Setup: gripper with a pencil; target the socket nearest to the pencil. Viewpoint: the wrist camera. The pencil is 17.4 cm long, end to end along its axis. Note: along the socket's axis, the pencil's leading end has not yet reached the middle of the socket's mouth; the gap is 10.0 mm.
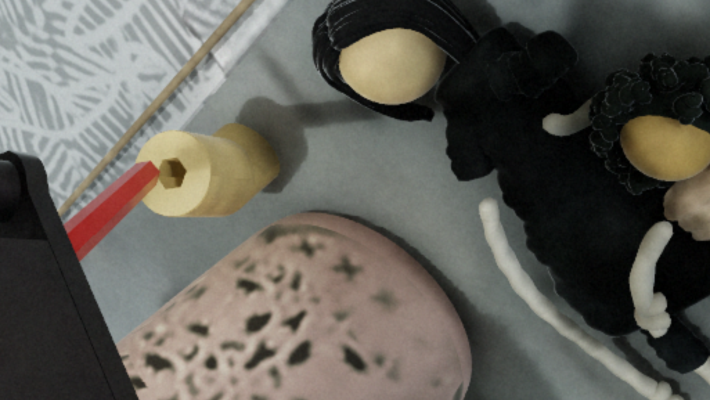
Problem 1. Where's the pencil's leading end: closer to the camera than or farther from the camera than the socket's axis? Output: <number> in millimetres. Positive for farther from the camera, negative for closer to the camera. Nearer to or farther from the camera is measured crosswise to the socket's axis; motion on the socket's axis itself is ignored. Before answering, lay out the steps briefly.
Leading end at (147, 173), socket at (171, 173)
Gap along the axis ≈ 10.0 mm
Pushed straight in, it lands at (165, 175)
Its miss has a component of 6.0 px farther from the camera
Scale that way ≈ 3.45 px/mm
Offset = 6.0 / 3.45 = 1.7 mm
Answer: +1.7
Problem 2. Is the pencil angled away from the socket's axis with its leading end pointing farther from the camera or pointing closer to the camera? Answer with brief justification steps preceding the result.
Leading end at (147, 173)
50 mm back along its center line: (85, 230)
If it were straight, that would be at (31, 163)
The difference has a component of 50.8 px closer to the camera
At about 4.16 px/mm, that's 50.8 / 4.16 = 12.2 mm
Its back end leans asin(12.2 / 50) = 14° that way, so its leading end points farther from the camera
Answer: farther
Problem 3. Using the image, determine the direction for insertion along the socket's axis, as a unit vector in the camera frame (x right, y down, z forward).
[0.42, 0.02, 0.91]
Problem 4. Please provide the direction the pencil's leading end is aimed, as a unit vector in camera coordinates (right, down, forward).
[0.19, -0.25, 0.95]
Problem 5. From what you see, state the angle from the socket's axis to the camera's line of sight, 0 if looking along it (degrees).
27°
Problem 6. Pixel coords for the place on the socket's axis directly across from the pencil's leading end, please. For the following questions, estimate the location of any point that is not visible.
(153, 171)
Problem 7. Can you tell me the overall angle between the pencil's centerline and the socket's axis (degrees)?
20°
